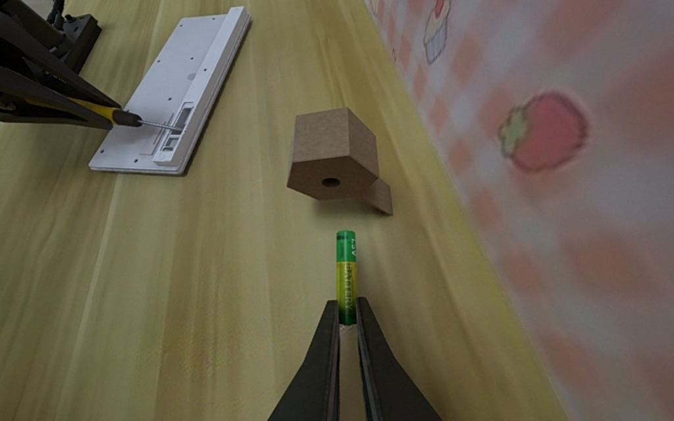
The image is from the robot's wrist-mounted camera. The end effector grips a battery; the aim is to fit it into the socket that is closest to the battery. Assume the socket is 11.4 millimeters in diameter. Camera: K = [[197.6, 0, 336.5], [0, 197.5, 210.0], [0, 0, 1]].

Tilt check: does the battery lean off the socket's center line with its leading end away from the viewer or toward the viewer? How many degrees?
1 degree toward
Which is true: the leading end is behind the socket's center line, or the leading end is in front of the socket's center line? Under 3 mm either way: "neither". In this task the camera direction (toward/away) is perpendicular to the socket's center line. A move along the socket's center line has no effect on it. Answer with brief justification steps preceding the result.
Leading end at (345, 232), socket at (331, 182)
Gap along the axis ≈ 29.8 mm
Pushed straight in, it lands at (344, 183)
Its miss has a component of 1.4 px away from the viewer
Scale that way ≈ 0.81 px/mm
Offset = 1.4 / 0.81 = 1.7 mm
Answer: neither
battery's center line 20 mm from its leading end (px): (346, 270)
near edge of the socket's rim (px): (330, 177)
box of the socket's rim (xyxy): [321, 177, 340, 187]
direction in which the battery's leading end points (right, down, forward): [0.00, -0.94, 0.34]
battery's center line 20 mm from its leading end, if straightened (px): (346, 270)
